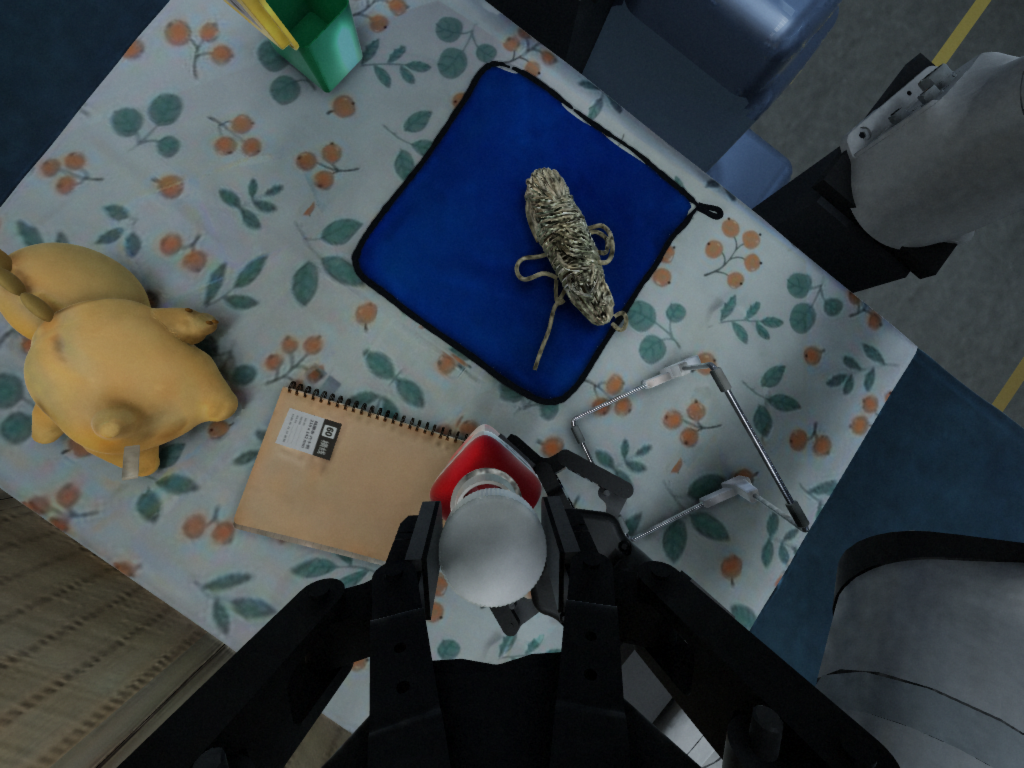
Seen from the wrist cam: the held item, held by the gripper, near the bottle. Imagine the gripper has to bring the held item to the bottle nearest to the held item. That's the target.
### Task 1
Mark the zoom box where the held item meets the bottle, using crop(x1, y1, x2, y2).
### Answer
crop(390, 400, 590, 600)
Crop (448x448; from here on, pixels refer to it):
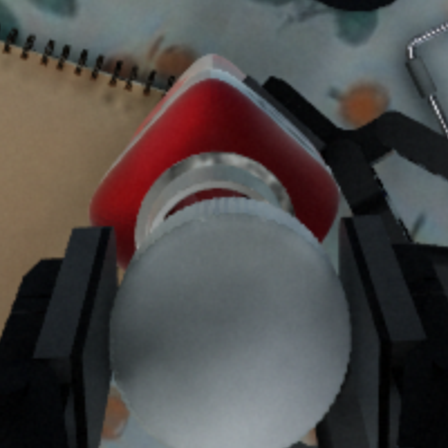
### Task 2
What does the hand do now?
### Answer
Tilt the held item's tail end 3° away from the viewer, pivoting on its leading end. Move the held item 2.1 mm to the left. Then push it straight on.
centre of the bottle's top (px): [216, 252]
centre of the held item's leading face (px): [230, 310]
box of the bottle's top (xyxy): [145, 180, 287, 323]
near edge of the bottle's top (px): [213, 179]
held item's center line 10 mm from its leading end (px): [230, 326]
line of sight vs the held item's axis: 15°
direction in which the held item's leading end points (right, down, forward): [-0.05, 0.10, 0.99]
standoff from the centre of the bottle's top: 44.8 mm
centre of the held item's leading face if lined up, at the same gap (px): [219, 319]
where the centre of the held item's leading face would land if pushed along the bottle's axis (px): [225, 244]
